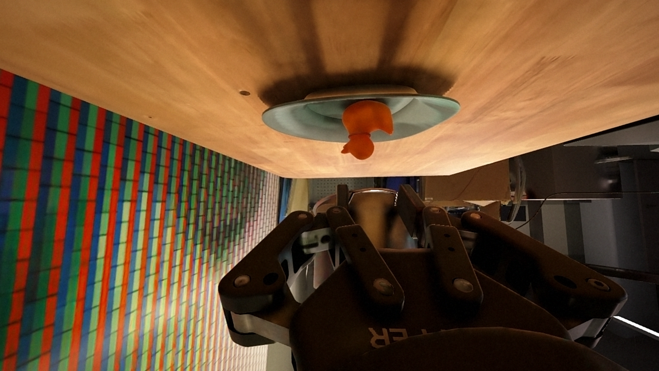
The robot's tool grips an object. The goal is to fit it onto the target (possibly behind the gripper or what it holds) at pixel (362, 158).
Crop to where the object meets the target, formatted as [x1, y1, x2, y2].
[290, 110, 450, 270]
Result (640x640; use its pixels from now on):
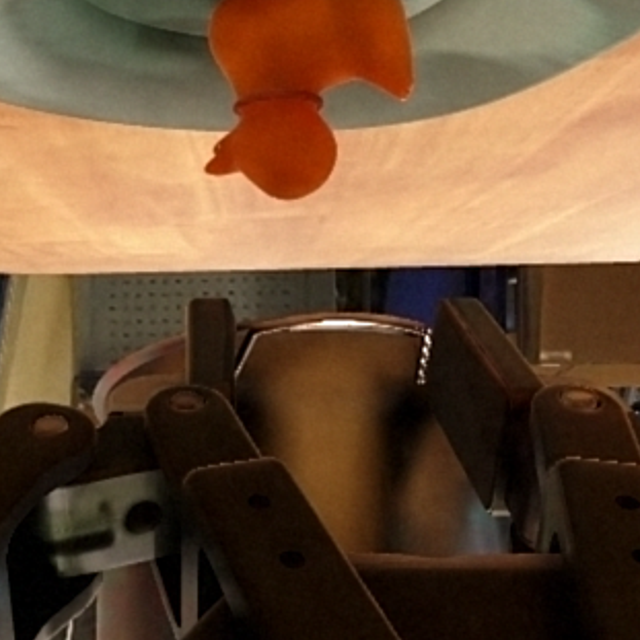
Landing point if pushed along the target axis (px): (289, 195)

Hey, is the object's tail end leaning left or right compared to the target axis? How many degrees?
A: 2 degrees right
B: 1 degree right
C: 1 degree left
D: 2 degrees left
A

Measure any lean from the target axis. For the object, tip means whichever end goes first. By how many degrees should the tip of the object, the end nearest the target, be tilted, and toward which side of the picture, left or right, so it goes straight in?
2° to the right
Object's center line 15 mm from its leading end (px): (298, 462)

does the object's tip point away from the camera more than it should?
yes
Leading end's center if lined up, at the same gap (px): (293, 401)

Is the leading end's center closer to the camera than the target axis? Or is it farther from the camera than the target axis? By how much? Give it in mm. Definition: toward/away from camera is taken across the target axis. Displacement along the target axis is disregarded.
Hard to tell from this view: probably between 4 mm closer and 7 mm farther. I'd look again from closer, or from another side.
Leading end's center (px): (294, 401)
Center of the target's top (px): (289, 194)
